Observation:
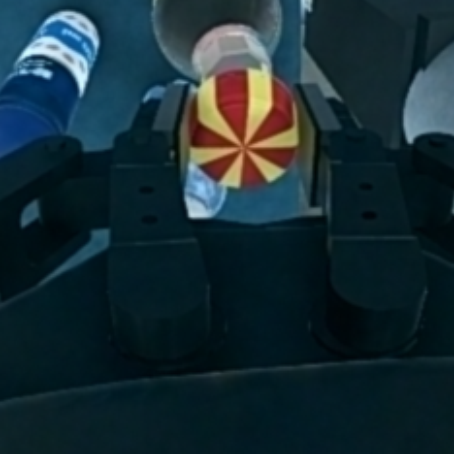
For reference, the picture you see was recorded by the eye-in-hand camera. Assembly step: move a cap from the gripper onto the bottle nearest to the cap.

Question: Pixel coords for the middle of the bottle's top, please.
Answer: x=238, y=82
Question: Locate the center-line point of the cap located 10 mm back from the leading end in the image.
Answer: x=243, y=132
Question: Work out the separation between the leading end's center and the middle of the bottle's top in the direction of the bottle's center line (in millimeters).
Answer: 29
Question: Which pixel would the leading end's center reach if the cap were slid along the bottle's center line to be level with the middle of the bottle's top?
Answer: x=230, y=77
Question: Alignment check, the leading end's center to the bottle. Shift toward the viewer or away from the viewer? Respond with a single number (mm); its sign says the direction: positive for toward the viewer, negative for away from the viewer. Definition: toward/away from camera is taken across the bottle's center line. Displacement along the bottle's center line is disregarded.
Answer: -3
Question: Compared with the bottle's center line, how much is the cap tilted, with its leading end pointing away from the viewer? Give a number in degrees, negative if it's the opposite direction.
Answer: -0.1
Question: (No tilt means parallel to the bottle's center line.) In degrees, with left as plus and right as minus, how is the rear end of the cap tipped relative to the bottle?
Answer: +6.7°
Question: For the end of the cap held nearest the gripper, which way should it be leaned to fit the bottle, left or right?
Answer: right
